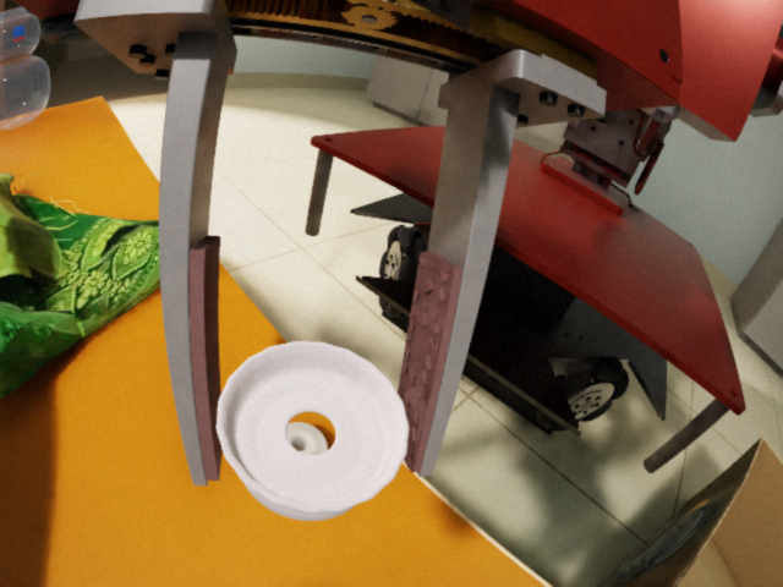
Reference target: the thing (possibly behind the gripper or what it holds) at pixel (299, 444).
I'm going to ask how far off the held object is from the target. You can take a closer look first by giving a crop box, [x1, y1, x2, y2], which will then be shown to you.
[180, 350, 390, 560]
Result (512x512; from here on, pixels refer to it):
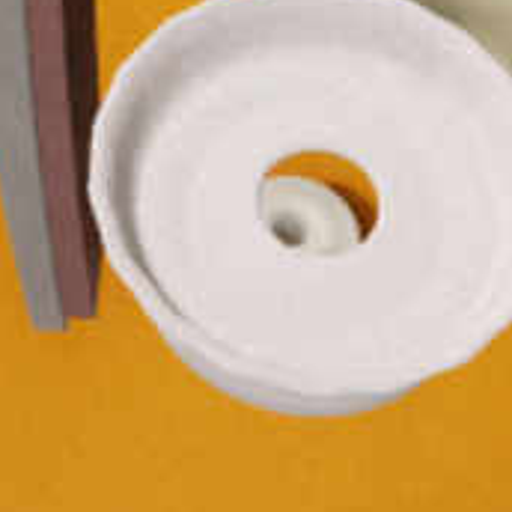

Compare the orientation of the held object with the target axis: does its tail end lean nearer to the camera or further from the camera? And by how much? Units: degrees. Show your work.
If it were straight, the held object would be seen about 26° from end-on
It's seen about 23° from end-on
Its tail end leans 26 - 23 = 3° nearer to the camera, so its leading end points further from the camera
So: Nearer, 3 degrees

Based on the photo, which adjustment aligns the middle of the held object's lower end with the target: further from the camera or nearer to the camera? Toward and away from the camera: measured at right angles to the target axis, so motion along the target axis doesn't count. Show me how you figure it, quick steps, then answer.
Leading end at [309, 250], target at [292, 229]
Gap along the axis ≈ 1.3 mm
Pushed straight on, it lands at [308, 254]
Its miss has a component of 21.3 px nearer to the camera
Scale that way ≈ 7.2 px/mm
Offset = 21.3 / 7.2 = 3.0 mm
So: Further

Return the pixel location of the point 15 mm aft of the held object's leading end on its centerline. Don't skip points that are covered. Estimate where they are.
[320, 197]

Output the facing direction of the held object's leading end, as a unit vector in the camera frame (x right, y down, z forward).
[-0.26, 0.72, 0.65]

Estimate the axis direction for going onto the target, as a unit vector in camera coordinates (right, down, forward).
[-0.26, 0.75, 0.60]

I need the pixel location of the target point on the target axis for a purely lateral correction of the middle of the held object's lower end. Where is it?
[292, 225]

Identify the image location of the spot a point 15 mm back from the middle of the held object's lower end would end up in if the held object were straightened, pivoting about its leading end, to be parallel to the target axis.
[320, 190]

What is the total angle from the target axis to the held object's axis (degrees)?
3 degrees
